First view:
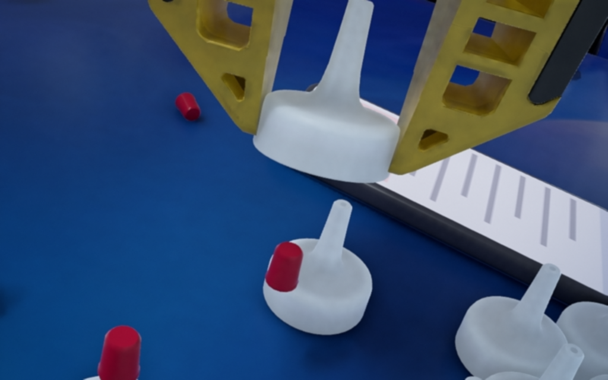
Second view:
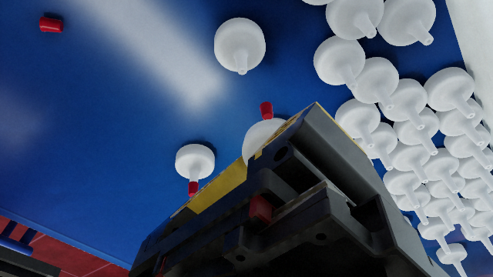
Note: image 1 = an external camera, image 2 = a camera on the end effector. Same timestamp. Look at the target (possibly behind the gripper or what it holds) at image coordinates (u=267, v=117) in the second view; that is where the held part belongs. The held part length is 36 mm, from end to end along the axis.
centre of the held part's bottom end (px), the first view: (321, 157)
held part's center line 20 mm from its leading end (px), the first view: (343, 72)
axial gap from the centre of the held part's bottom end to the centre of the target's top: 26.7 mm
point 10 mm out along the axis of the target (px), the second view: (269, 127)

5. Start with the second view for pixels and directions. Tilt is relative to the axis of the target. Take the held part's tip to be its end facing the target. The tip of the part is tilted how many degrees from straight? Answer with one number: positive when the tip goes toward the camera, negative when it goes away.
-12°

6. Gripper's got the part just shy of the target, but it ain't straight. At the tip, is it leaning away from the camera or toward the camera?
Away

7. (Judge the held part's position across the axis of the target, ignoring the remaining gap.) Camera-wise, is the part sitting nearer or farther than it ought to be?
nearer

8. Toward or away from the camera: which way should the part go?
Away from the camera
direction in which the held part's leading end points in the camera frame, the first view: [-0.24, 0.92, 0.30]
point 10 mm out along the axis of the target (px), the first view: (299, 217)
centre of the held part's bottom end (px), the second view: (272, 144)
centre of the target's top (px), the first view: (290, 249)
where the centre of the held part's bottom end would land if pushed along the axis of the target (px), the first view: (295, 247)
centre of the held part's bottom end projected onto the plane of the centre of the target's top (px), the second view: (267, 114)

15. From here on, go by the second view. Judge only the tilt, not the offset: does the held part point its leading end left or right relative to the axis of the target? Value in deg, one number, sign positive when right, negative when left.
10
